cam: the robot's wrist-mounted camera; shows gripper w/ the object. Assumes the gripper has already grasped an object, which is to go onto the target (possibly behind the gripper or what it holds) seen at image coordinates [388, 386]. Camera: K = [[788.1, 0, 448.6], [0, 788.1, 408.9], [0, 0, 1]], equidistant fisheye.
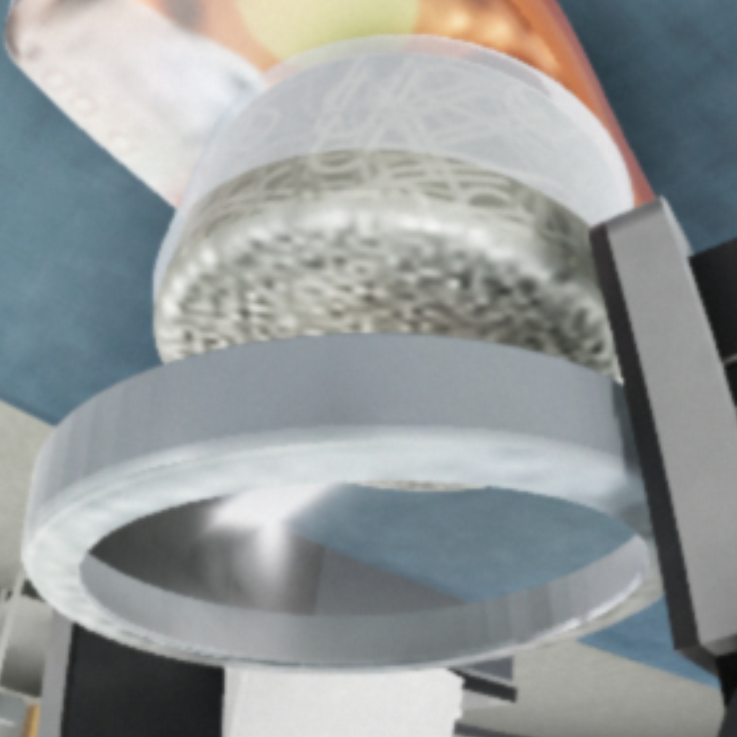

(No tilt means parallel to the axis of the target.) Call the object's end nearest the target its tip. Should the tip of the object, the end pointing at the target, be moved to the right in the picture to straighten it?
Yes
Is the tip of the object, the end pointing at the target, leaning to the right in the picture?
No
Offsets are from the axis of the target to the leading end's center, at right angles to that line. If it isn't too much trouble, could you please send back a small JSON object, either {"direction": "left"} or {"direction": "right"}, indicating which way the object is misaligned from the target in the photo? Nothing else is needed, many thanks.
{"direction": "left"}
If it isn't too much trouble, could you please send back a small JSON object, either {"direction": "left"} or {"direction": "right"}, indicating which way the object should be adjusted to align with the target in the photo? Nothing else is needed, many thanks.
{"direction": "right"}
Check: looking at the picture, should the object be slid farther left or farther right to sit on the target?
Farther right
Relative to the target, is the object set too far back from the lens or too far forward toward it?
Too far forward toward the lens, 4.8 mm.
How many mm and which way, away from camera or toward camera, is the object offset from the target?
4.8 mm toward the camera.
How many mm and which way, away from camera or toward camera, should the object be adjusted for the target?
4.8 mm away from the camera.
